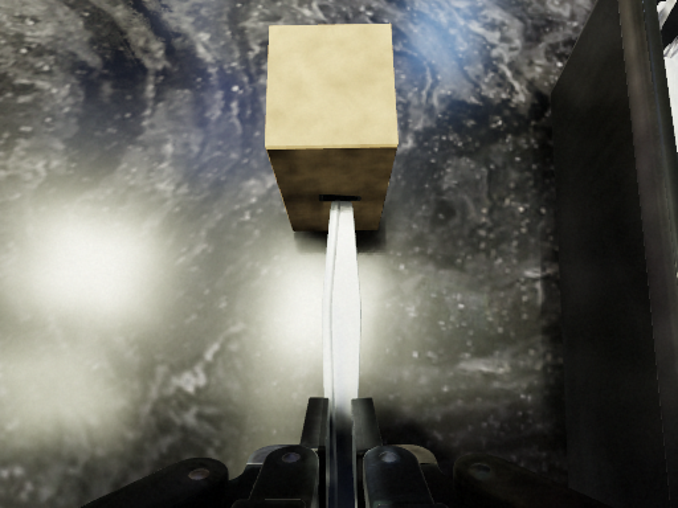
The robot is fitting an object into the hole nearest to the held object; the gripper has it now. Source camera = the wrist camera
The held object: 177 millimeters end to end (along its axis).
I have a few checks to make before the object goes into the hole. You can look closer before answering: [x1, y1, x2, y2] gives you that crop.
[270, 170, 410, 310]
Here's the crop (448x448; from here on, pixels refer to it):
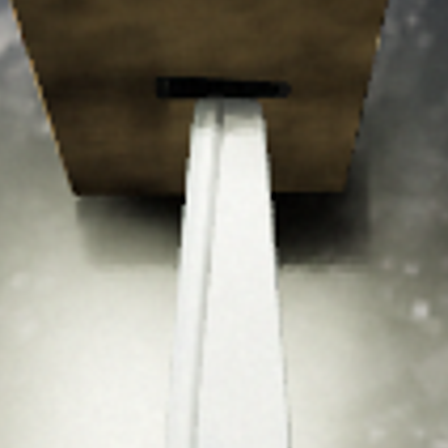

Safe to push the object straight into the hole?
No. Swing the object's rear end 9° towards the camera, pivoting on its leading end. Move the object 1 mm towards the camera. Then slide it straight in.
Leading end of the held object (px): [228, 98]
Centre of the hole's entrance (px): [223, 87]

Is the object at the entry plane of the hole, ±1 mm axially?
Yes
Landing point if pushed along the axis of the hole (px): [228, 90]
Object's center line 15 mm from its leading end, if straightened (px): [231, 234]
